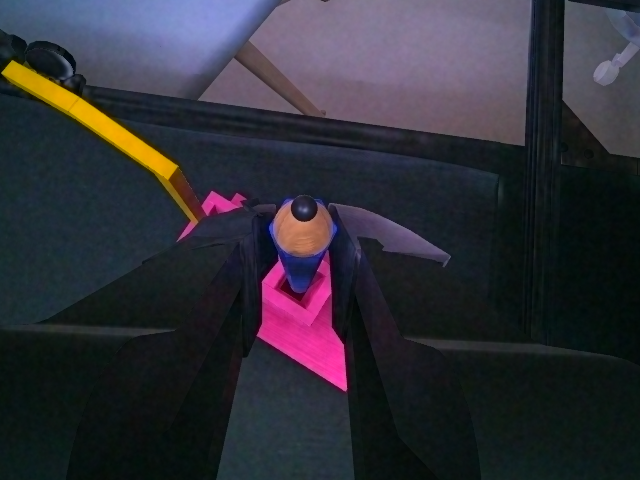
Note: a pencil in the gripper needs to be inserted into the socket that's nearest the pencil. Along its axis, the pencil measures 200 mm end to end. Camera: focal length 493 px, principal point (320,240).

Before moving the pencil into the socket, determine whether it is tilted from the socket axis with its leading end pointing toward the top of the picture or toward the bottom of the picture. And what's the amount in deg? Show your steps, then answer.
Leading end at (300,283)
50 mm back along its center line: (300,277)
If it were straight, that would be at (307,274)
The difference has a component of 2.6 px toward the bottom of the picture
At about 2.32 px/mm, that's 2.6 / 2.32 = 1.1 mm
Its top leans asin(1.1 / 50) = 1° that way, so its leading end points toward the top of the picture
Final answer: Up, 1°

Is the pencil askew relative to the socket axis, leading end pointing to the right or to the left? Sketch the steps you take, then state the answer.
Leading end at (300,283)
50 mm back along its center line: (300,277)
If it were straight, that would be at (307,274)
The difference has a component of 7.0 px to the left
At about 2.32 px/mm, that's 7.0 / 2.32 = 3.0 mm
Its top leans asin(3.0 / 50) = 3° that way, so its leading end points to the right
Final answer: Right

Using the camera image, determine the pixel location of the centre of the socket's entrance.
(300,282)

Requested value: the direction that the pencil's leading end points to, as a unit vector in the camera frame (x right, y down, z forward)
[-0.04, 0.14, 0.99]

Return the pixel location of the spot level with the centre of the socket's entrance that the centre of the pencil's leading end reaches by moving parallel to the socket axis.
(299,283)

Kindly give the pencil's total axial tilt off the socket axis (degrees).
4°

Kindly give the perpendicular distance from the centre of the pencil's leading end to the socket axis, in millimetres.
0.6 mm
